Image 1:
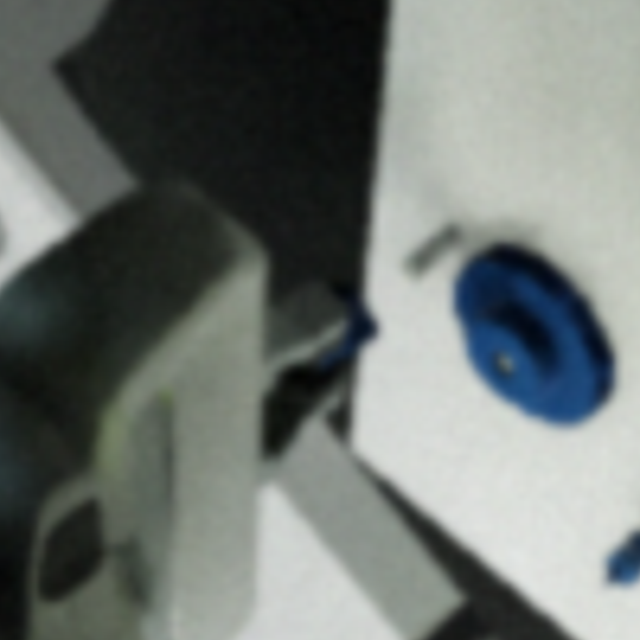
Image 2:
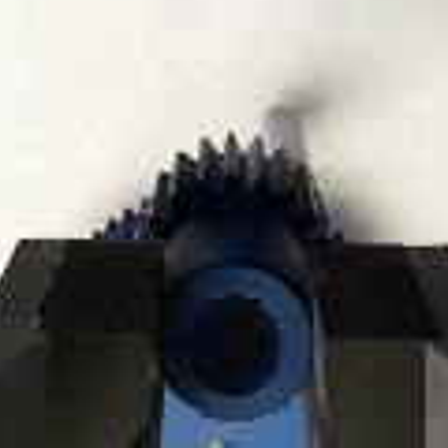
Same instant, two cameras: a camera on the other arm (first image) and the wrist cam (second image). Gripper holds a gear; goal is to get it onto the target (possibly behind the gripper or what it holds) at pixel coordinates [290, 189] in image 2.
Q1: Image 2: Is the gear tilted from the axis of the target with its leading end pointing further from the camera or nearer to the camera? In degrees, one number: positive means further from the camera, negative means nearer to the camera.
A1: -0.2
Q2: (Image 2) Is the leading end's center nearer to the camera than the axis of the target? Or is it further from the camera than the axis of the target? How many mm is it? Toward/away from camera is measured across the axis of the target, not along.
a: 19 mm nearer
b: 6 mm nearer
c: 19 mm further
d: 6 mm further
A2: b
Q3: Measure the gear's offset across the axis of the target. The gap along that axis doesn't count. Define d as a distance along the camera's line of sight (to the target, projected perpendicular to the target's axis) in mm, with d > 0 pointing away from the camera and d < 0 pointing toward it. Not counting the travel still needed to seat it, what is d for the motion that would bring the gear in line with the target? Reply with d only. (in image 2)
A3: 6
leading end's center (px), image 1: [354, 310]
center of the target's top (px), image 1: [410, 269]
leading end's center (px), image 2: [234, 224]
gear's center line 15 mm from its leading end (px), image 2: [235, 304]
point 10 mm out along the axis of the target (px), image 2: [296, 226]
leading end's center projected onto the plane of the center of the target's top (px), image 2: [233, 152]
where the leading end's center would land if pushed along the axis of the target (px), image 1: [396, 277]
